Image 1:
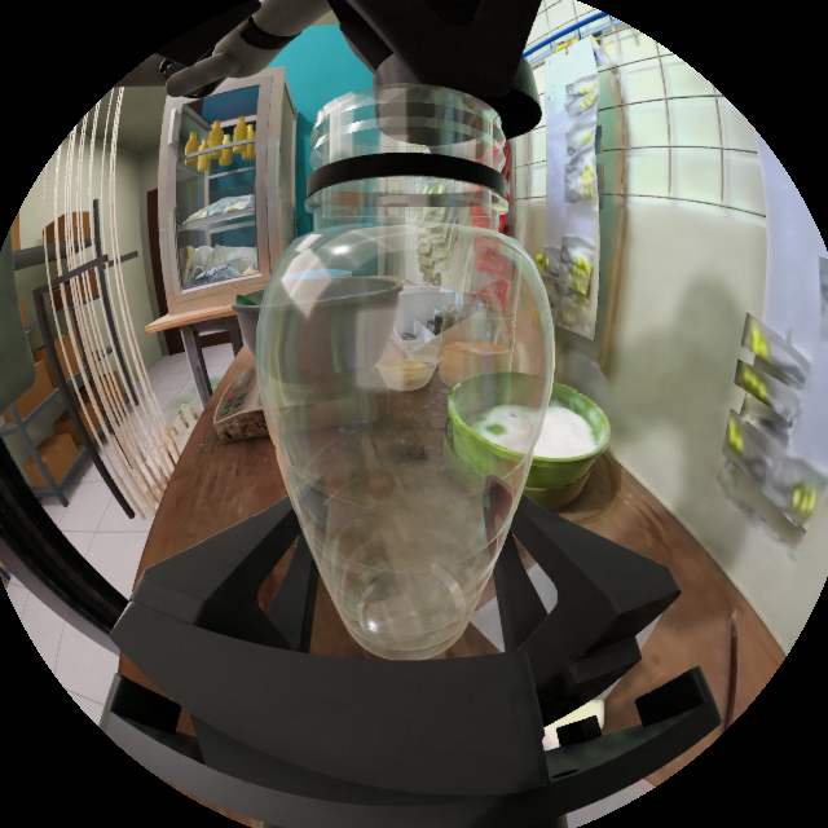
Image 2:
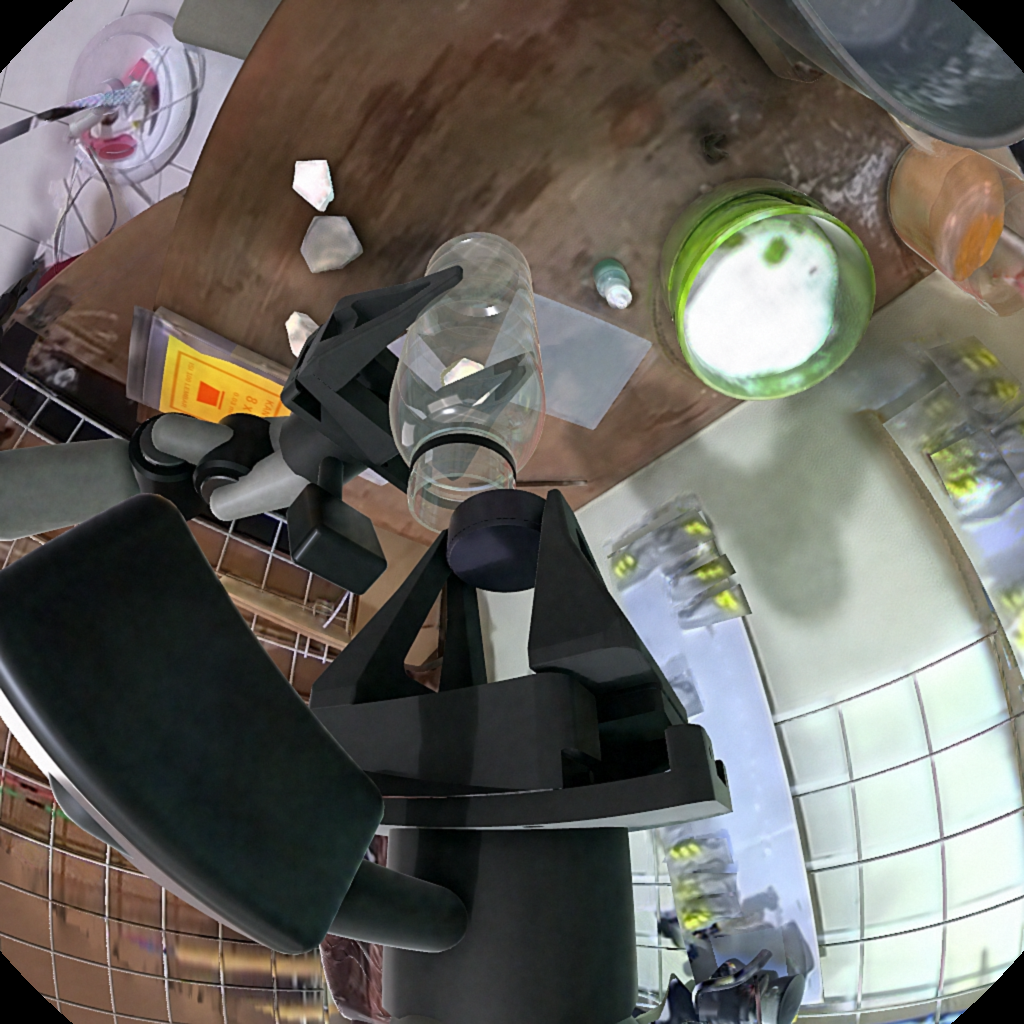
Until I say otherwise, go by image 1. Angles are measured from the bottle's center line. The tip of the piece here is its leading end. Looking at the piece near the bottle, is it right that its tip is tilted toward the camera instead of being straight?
Yes
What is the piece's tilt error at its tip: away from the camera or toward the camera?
The tip is off by 4° toward the camera.
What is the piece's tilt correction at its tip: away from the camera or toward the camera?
The tip needs 4° away from the camera.
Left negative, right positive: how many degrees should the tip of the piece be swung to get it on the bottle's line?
-6°
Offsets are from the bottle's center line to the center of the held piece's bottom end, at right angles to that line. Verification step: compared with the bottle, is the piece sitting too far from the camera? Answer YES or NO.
YES
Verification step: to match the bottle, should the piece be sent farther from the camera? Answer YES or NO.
NO
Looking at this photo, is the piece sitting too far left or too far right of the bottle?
It's sitting too far right.
